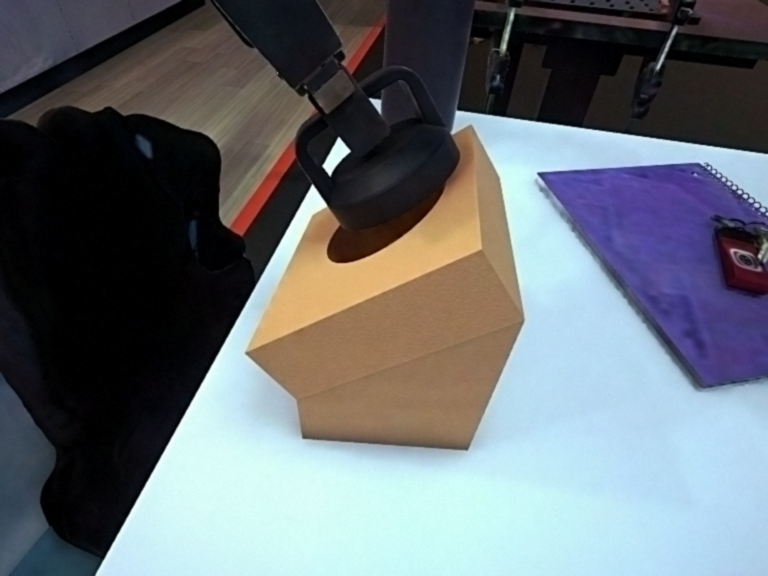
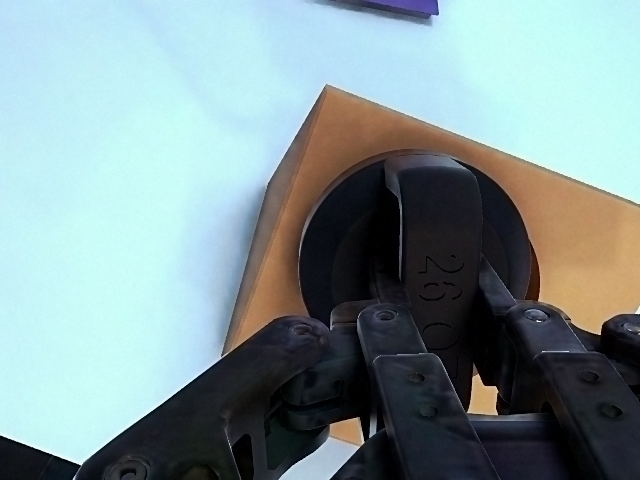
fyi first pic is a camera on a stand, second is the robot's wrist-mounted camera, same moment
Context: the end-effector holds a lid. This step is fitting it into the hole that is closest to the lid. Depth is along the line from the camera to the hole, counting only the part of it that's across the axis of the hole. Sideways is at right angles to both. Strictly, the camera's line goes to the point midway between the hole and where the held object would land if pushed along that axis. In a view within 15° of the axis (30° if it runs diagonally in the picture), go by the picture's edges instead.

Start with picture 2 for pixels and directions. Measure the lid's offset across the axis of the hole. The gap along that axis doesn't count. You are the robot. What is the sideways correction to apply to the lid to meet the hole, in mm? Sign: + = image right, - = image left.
+3.6 mm
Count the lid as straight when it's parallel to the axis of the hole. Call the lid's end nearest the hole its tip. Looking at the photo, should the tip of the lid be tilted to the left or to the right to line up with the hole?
To the right.
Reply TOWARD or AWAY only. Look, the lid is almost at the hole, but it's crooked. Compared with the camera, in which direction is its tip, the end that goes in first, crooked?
AWAY
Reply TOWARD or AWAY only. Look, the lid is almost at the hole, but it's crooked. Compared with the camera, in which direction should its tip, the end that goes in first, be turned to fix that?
TOWARD
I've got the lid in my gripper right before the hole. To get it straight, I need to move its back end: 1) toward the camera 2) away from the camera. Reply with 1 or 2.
2
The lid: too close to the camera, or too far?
Too close
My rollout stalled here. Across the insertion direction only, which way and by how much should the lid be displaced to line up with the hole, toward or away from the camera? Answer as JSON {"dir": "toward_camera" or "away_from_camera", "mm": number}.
{"dir": "away_from_camera", "mm": 17.5}
